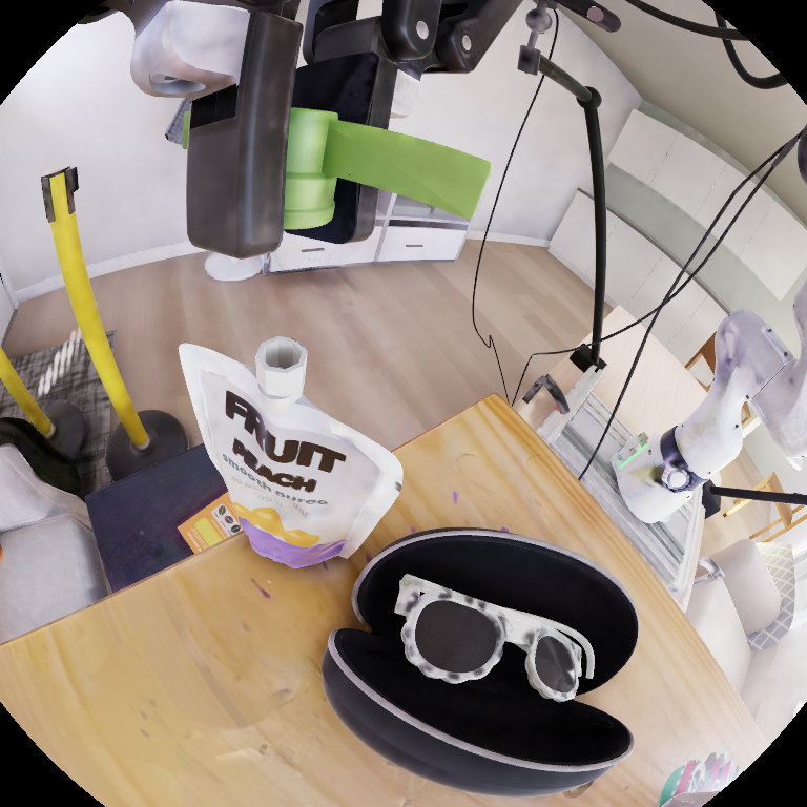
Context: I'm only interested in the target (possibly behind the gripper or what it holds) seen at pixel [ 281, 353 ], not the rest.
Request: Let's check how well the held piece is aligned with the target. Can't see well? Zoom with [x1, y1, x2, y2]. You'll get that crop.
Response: [120, 0, 580, 460]
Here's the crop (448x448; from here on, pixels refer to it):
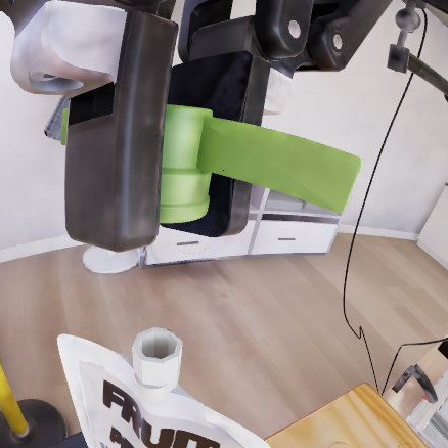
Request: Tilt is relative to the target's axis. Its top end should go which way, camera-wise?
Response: Toward the camera.
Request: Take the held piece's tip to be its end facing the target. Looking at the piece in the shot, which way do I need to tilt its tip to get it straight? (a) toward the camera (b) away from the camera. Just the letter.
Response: b
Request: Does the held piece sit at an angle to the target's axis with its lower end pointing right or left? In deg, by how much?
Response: 1° right
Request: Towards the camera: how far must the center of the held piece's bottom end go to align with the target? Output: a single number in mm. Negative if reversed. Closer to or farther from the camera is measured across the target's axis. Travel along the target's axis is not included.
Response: +3.0
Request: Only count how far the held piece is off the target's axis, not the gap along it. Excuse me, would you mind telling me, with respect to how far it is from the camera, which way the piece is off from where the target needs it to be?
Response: Too far from the camera
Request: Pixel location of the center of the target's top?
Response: (157, 344)
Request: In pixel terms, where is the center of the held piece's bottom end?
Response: (159, 208)
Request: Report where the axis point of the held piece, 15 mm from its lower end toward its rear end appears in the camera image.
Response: (170, 131)
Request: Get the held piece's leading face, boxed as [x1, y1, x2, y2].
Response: [112, 195, 207, 224]
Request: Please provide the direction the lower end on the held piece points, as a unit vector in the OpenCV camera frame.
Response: [-0.25, 0.66, 0.71]
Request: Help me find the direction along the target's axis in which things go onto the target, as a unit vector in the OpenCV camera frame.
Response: [-0.28, 0.61, 0.75]
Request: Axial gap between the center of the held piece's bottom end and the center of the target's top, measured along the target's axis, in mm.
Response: 33.4 mm
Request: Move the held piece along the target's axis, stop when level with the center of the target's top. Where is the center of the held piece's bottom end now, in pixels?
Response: (151, 335)
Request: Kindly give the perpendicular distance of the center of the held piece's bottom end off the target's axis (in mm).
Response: 3.5
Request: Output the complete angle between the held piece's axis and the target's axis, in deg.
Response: 4
